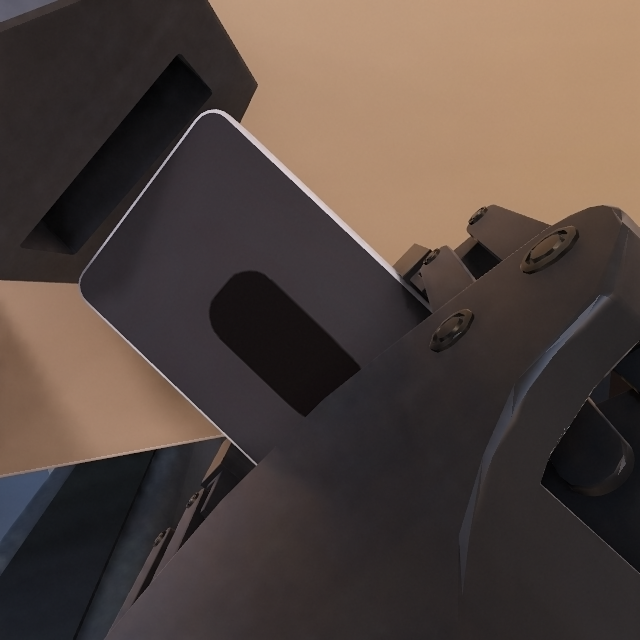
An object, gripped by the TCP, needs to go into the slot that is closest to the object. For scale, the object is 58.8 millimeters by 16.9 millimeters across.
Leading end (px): [153, 202]
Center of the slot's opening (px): [120, 166]
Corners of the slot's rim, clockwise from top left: [179, 51], [213, 92], [74, 255], [17, 247]
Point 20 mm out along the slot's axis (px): [172, 220]
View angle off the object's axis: 64 deg
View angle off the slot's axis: 55 deg
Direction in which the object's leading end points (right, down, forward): [-0.73, -0.69, 0.01]
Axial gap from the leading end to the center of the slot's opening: 13.1 mm
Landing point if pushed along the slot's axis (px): [120, 167]
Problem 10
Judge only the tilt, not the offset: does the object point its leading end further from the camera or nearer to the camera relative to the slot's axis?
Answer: Nearer
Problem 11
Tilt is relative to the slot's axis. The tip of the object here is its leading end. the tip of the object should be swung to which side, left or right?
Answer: right
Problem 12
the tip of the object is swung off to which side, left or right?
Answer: left
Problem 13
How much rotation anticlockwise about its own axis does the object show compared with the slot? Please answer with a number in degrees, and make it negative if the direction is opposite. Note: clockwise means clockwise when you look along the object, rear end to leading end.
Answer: 5
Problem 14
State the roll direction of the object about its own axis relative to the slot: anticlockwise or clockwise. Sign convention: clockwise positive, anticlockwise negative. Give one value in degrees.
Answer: -5
